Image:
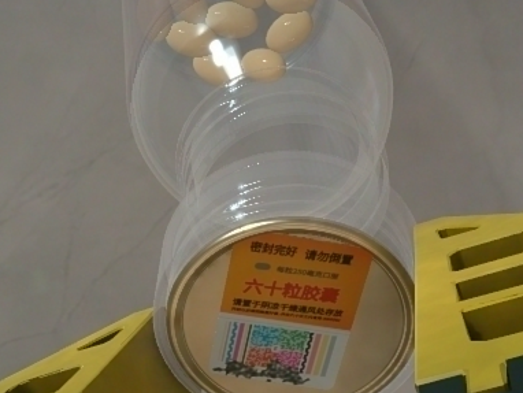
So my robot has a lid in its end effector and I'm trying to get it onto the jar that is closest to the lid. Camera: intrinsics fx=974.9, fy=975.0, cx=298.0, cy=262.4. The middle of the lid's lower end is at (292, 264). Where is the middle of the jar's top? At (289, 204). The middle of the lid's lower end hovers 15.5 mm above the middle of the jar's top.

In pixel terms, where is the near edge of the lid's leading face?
(263, 152)
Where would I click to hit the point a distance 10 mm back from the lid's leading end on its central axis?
(293, 305)
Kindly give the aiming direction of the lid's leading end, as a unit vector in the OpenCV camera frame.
[-0.02, -0.57, 0.82]
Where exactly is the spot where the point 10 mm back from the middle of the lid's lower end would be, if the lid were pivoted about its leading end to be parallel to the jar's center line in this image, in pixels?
(303, 307)
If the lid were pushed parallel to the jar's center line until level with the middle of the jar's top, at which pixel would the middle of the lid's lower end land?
(277, 205)
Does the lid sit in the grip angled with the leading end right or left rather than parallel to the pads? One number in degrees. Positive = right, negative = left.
-1
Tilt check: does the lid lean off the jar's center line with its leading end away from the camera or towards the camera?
away
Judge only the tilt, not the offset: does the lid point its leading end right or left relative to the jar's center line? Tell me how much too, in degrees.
7° right
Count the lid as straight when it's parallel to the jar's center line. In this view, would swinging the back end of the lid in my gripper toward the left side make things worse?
Yes
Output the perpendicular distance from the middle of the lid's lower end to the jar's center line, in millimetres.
2.0
